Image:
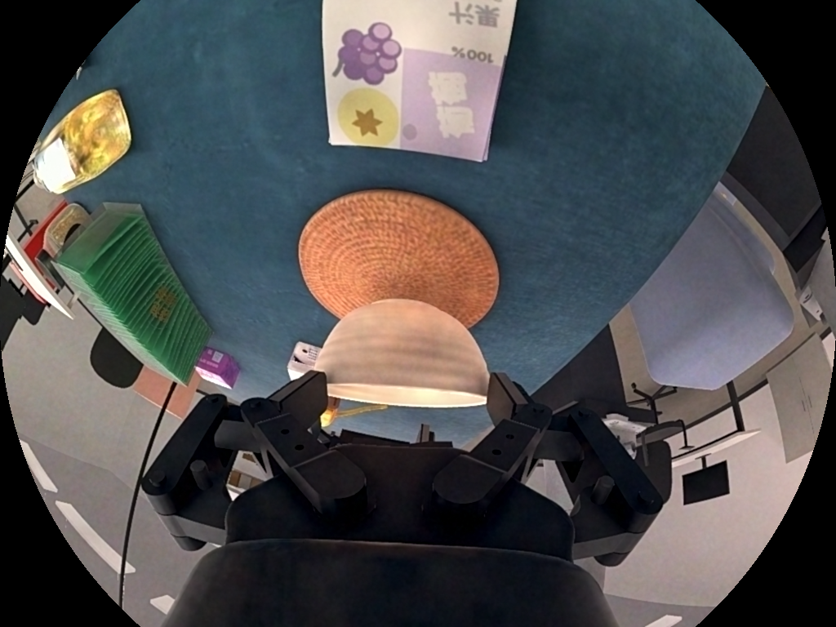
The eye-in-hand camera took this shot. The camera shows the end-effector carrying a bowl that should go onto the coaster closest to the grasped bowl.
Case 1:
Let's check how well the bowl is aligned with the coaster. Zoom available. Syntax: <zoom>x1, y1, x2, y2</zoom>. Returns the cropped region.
<zoom>170, 110, 560, 500</zoom>
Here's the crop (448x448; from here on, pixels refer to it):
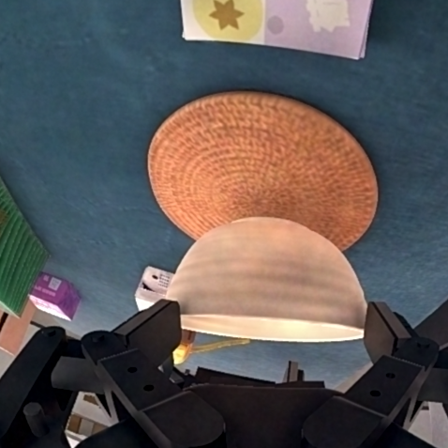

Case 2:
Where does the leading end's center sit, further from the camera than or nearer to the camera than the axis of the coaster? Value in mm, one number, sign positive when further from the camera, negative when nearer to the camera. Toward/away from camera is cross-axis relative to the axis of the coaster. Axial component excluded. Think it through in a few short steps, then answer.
Leading end at [269, 235], coaster at [256, 202]
Gap along the axis ≈ 25.8 mm
Pushed straight on, it lands at [276, 203]
Its miss has a component of 3.8 px nearer to the camera
Scale that way ≈ 1.01 px/mm
Offset = 3.8 / 1.01 = 3.8 mm
Final answer: -3.8

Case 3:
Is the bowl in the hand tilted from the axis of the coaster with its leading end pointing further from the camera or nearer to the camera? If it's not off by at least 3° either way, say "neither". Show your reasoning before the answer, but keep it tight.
If it were straight, the bowl would be seen about 54° from end-on
It's seen about 67° from end-on
Its tail end leans 67 - 54 = 13° further from the camera, so its leading end points nearer to the camera
Final answer: Nearer

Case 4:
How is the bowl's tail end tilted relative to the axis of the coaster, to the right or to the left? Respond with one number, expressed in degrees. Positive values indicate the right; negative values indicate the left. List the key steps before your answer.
Leading end at [269, 235]
50 mm back along its center line: [261, 318]
If it were straight, that would be at [252, 312]
The difference has a component of 11.2 px to the right
At about 1.87 px/mm, that's 11.2 / 1.87 = 6.0 mm
Its tail end leans asin(6.0 / 50) = 7° that way, so its leading end points to the left
Final answer: 7
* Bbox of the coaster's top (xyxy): [148, 99, 375, 266]
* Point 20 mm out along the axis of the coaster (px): [249, 226]
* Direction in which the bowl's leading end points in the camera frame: [0.07, -0.92, 0.39]
